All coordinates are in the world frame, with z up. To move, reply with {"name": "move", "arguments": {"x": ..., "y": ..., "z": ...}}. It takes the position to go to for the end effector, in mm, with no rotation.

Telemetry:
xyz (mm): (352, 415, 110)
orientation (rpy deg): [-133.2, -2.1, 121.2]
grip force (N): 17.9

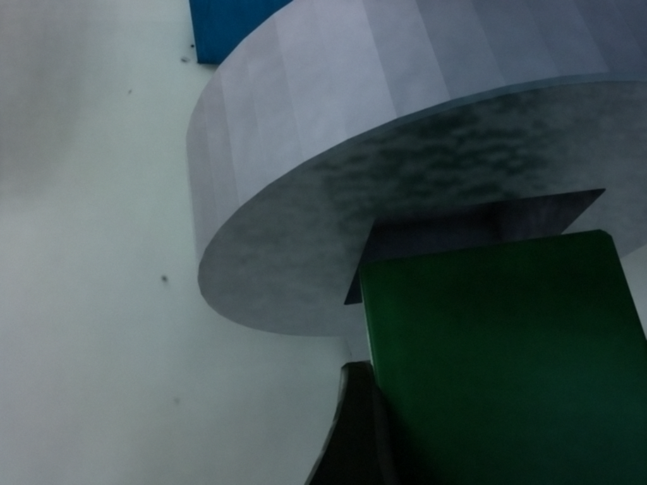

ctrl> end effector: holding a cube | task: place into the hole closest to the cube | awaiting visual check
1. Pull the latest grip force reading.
17.9 N
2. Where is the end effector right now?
(352, 415, 110)
